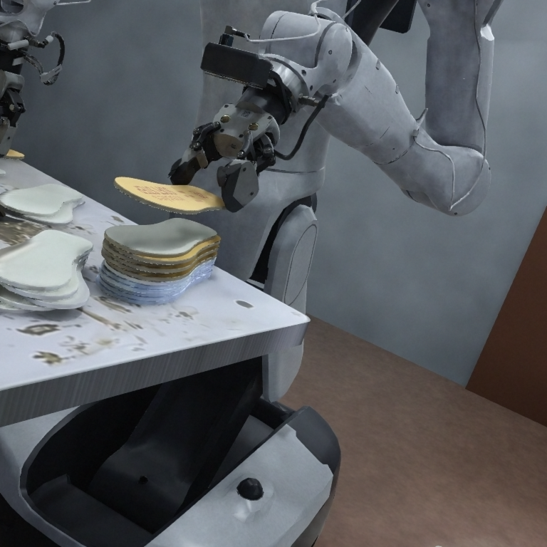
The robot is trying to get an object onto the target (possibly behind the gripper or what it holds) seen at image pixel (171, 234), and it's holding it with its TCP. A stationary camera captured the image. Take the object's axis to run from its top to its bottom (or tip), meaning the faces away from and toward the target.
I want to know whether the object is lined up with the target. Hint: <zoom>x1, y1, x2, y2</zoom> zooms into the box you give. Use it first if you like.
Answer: <zoom>10, 90, 260, 340</zoom>
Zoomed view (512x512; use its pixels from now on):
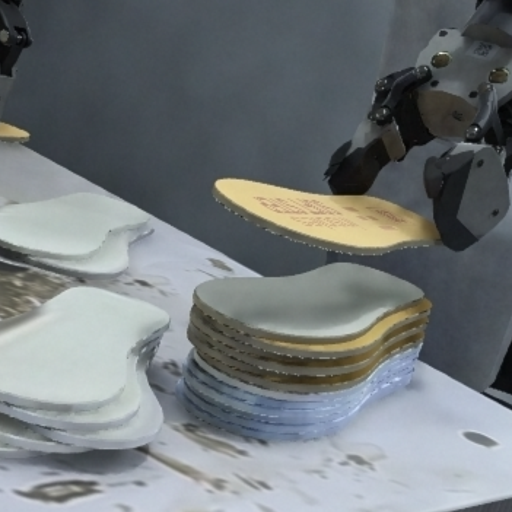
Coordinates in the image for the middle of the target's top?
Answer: (329, 297)
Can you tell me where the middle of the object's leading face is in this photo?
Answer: (349, 226)
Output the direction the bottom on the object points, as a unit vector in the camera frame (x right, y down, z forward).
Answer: [-0.41, 0.89, 0.22]
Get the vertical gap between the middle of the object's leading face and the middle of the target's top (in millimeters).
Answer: 39.0 mm
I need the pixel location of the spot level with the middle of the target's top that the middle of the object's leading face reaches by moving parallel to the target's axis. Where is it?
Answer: (328, 296)
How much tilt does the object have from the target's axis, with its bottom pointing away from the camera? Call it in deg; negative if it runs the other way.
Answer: -1
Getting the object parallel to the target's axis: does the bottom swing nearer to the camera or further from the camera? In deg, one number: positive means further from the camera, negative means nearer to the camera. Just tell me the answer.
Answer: 1
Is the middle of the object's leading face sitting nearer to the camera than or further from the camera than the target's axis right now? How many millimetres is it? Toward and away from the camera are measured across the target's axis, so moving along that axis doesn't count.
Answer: Unclear from this view: somewhere between 6.0 mm nearer and 7.0 mm further. I'd look again from closer, or from another side.
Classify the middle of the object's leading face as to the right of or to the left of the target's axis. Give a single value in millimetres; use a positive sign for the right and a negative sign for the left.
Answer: -1.0
